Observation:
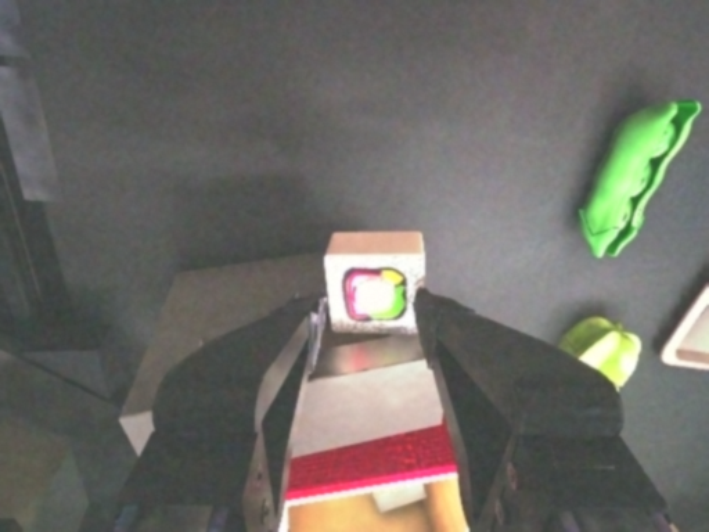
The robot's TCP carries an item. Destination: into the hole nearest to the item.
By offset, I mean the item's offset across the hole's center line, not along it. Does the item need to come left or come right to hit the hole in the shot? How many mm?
Left, 11.1 mm
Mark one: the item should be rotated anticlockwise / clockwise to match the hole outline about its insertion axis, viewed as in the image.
anticlockwise
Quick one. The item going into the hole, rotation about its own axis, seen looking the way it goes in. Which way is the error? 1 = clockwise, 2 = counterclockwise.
1
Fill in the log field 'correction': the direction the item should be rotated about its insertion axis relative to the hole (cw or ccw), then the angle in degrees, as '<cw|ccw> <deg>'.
ccw 17
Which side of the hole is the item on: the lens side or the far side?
the far side
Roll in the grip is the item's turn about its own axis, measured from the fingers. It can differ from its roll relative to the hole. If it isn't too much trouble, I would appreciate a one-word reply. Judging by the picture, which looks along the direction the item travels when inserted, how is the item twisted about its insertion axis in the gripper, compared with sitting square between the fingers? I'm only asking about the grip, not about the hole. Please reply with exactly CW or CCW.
CW
